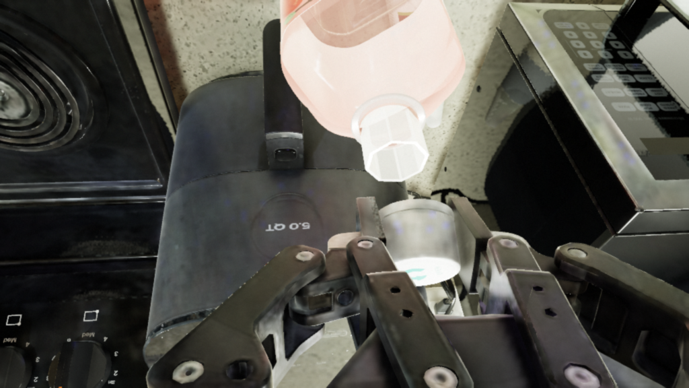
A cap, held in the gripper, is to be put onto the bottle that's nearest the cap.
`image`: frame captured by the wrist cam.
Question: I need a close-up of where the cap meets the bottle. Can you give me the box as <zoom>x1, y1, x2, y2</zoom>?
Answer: <zoom>290, 70, 530, 310</zoom>
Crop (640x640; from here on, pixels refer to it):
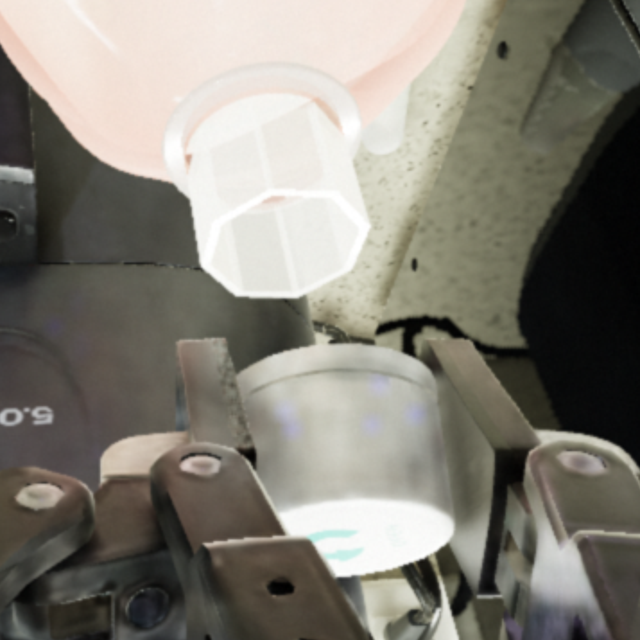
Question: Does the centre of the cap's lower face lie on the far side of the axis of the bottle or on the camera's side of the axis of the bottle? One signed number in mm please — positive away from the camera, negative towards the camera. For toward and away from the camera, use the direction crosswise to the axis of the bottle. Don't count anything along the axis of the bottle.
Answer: 10.2
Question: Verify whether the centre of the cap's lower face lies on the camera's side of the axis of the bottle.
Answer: No
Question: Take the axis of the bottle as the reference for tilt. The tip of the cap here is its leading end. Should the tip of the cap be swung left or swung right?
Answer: It should be swung left.
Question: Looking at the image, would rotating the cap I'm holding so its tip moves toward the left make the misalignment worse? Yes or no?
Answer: No
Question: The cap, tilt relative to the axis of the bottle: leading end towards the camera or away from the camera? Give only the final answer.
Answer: Towards
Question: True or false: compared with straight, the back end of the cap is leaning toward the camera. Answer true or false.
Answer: false
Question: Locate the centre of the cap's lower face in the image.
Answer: (327, 394)
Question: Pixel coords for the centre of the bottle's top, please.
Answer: (284, 246)
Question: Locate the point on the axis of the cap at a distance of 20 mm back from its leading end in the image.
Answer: (343, 521)
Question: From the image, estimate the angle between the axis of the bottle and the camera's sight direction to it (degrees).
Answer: 50°
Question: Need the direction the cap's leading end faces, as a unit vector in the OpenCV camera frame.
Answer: [-0.02, -0.86, 0.52]
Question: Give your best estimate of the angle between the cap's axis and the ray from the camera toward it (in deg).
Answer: 63°
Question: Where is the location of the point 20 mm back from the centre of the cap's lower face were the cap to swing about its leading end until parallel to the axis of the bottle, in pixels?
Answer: (355, 514)
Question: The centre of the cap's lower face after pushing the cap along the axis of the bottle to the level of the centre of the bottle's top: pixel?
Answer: (302, 284)
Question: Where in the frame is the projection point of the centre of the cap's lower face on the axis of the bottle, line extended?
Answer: (309, 358)
